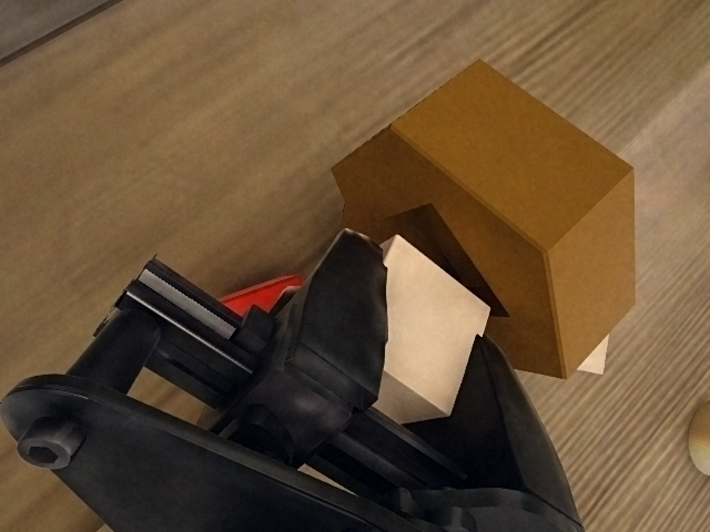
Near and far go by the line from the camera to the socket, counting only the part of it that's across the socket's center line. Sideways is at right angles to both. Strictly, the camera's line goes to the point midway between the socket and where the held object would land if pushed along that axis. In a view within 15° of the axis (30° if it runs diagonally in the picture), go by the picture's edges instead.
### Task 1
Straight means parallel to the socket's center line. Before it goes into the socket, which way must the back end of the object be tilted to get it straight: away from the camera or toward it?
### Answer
The back end must be tilted 15° away from the camera.
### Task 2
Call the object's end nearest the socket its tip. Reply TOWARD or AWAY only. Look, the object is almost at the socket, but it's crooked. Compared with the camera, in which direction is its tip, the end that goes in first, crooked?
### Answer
AWAY
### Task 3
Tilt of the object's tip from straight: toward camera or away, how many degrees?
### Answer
Away, 15°
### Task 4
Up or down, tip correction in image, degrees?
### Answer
Down 21°
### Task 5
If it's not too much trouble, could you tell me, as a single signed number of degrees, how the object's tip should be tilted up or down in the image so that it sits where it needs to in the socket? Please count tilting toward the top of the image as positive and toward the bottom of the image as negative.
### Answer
-21°
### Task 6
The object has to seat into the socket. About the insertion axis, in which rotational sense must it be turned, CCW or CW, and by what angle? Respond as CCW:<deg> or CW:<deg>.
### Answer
CW:3
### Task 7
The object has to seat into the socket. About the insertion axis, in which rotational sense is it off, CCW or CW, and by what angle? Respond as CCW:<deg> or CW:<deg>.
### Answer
CCW:3
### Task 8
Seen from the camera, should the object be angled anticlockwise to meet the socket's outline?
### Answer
No
